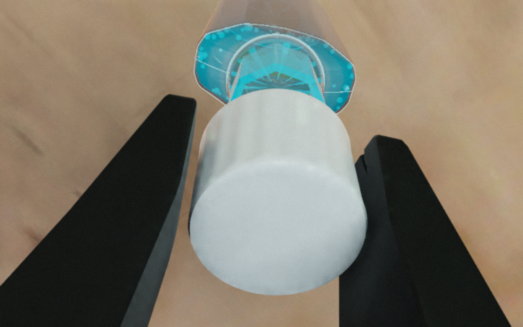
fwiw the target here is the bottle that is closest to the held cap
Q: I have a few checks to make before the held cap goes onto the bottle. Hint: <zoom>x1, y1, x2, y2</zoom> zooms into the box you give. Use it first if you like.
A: <zoom>140, 40, 390, 290</zoom>
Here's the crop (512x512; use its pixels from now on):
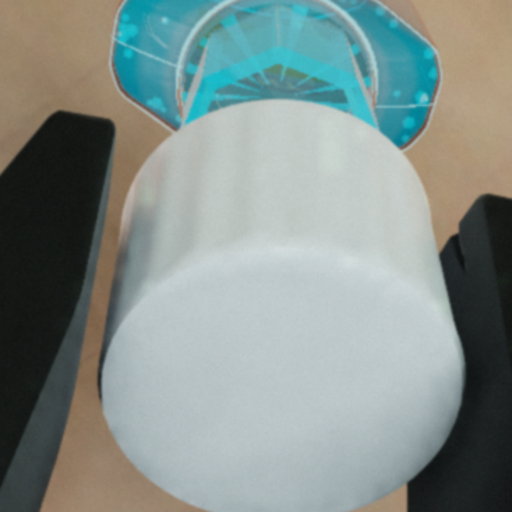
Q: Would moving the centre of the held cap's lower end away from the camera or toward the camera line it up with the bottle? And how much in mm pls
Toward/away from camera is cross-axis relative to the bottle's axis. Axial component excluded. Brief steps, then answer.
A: Leading end at x=275, y=238, bottle at x=279, y=147
Gap along the axis ≈ 14.0 mm
Pushed straight on, it lands at x=274, y=165
Its miss has a component of 17.5 px away from the camera
Scale that way ≈ 10.64 px/mm
Offset = 17.5 / 10.64 = 1.6 mm
So: toward, 1.6 mm
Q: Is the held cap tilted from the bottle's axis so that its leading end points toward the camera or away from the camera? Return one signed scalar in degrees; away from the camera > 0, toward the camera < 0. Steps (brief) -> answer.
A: If it were straight, the held cap would be seen about 27° from end-on
It's seen about 32° from end-on
Its tail end leans 32 - 27 = 5° away from the camera, so its leading end points toward the camera
So: -5
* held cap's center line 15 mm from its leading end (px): x=280, y=366
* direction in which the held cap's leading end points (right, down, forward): [0.01, -0.54, 0.84]
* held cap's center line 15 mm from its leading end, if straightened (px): x=278, y=349
